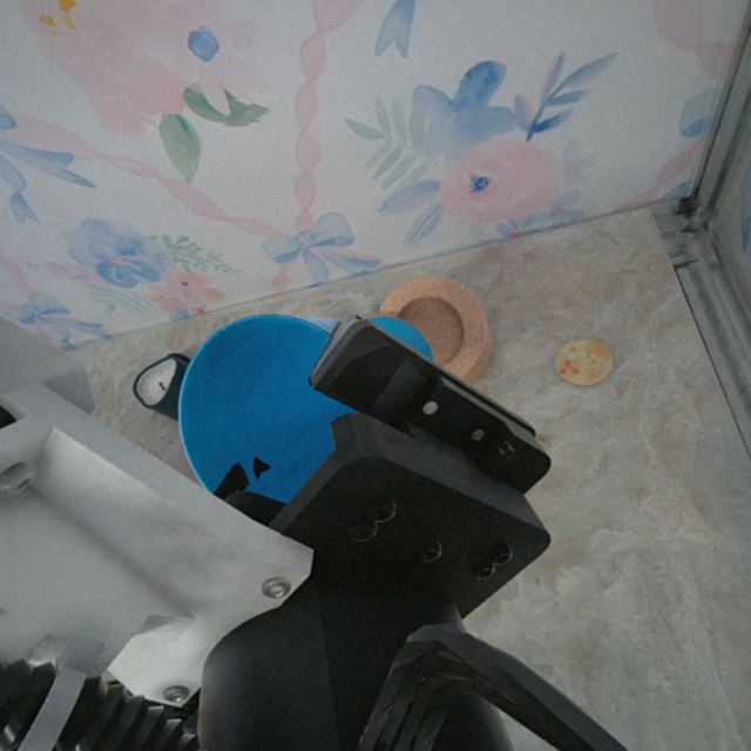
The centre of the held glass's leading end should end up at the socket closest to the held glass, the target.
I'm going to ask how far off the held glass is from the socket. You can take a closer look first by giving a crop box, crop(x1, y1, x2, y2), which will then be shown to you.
crop(120, 170, 480, 530)
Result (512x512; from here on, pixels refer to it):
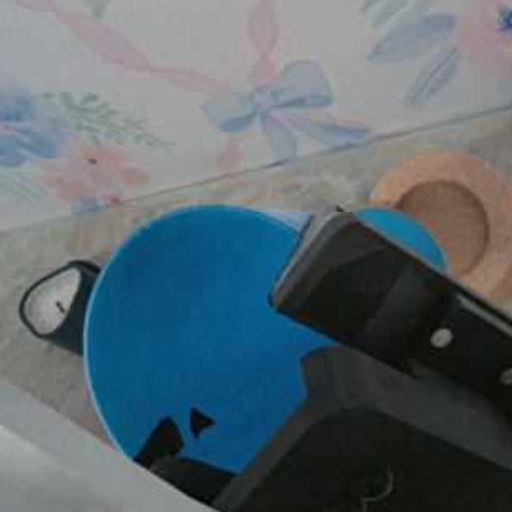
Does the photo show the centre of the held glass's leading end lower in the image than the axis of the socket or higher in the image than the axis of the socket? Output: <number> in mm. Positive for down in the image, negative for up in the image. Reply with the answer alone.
+9.4
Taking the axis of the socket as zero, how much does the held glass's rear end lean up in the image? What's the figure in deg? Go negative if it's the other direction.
+3.0
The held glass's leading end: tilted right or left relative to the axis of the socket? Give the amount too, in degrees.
4.8 degrees left
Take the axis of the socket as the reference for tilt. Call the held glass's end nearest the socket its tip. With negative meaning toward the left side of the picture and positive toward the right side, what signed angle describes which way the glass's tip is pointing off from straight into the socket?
-4.8°
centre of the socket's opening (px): [437, 231]
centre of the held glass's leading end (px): [375, 281]
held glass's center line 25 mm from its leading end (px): [362, 287]
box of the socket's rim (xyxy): [388, 179, 489, 282]
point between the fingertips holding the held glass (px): [260, 328]
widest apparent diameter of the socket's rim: 104 px
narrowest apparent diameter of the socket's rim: 101 px
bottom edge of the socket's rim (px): [436, 282]
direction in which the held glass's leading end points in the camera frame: [0.27, -0.14, 0.95]
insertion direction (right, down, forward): [0.35, -0.19, 0.92]
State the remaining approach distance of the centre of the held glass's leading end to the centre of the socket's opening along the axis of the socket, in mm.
Unclear when looking along the axis: probably 143 to 191 mm. A side view would help.
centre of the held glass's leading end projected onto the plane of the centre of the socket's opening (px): [444, 244]
